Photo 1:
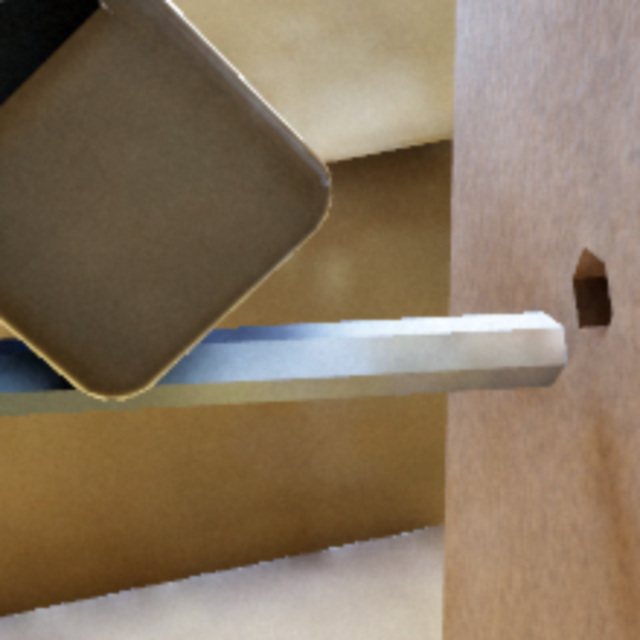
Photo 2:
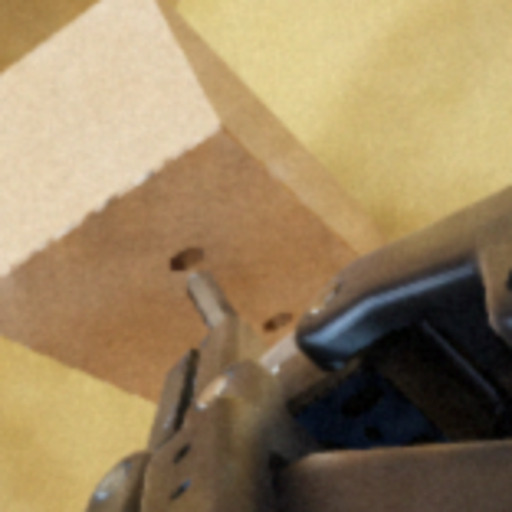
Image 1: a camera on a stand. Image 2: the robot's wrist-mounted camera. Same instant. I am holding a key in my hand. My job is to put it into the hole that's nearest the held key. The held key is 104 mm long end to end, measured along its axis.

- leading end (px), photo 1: [550, 349]
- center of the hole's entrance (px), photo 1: [591, 297]
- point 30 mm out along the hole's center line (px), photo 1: [167, 341]
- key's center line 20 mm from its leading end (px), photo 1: [283, 362]
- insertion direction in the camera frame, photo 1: [0.99, -0.11, -0.04]
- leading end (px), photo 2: [197, 281]
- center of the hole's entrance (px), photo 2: [187, 259]
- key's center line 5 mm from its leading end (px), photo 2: [210, 301]
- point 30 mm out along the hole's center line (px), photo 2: [259, 410]
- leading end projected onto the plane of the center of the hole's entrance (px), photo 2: [192, 270]
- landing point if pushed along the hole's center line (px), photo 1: [582, 346]
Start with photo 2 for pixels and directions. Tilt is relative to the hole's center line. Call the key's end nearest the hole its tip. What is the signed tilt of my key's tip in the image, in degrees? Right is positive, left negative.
-5°
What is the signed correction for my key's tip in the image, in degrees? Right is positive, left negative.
5°
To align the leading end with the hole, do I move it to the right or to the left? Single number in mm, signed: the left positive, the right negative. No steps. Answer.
0.1
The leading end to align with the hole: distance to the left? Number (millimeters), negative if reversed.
0.1
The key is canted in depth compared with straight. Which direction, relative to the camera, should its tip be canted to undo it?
Toward the camera
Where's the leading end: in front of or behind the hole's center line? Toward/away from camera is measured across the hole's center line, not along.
behind
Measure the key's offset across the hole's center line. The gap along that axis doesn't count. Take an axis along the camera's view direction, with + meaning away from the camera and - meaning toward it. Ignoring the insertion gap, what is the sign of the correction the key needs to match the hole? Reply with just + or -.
-
